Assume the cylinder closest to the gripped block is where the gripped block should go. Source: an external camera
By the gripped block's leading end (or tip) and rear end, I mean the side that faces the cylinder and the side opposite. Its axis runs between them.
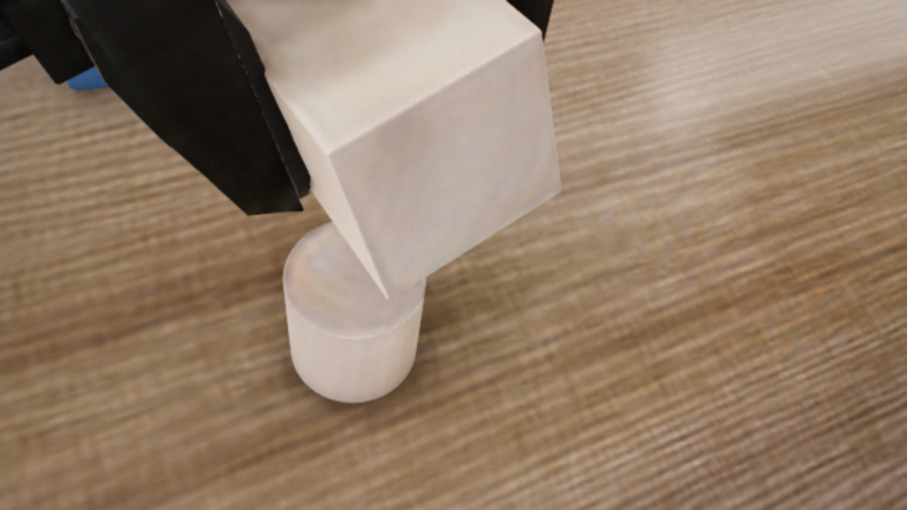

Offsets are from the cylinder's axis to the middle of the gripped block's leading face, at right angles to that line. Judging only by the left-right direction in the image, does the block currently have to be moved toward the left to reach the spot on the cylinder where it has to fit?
Yes
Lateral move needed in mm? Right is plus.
-3.1 mm
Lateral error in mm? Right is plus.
3.1 mm
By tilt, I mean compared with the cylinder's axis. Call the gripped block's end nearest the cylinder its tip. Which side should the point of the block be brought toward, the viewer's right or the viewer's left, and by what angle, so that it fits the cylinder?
The viewer's left, 15.9°
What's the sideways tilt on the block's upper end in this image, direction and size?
Left, 15.9°
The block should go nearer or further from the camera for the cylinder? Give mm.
Nearer, 0.8 mm.
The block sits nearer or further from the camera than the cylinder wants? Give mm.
Further, 0.8 mm.
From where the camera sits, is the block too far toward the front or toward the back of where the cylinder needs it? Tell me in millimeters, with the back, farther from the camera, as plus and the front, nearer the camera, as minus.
+0.8 mm
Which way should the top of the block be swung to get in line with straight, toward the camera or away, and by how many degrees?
Toward the camera, 3.0°
